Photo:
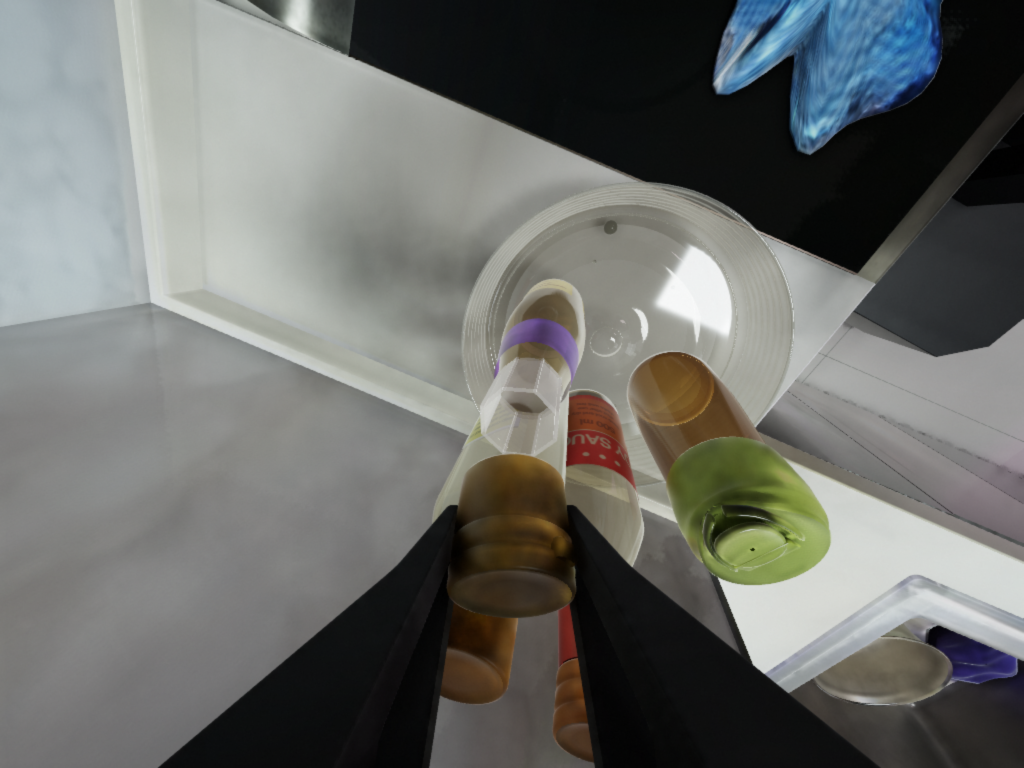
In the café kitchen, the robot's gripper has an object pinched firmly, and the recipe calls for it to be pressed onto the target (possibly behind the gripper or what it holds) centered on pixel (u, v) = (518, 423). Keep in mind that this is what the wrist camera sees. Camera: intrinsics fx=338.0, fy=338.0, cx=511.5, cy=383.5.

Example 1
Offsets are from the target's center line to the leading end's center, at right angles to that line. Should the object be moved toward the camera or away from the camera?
toward the camera

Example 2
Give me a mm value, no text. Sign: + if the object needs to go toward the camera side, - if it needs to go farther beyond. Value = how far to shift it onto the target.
18

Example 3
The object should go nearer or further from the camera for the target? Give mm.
Nearer, 18 mm.

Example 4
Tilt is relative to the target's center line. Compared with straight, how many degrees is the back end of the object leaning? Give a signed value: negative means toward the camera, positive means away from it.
+12°

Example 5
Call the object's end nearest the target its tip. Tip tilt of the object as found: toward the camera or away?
As found, the tip is tilted 12° toward the camera.

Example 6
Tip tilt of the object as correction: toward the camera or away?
As correction, the tip should be tilted 12° away from the camera.

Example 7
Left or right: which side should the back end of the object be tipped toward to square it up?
Left
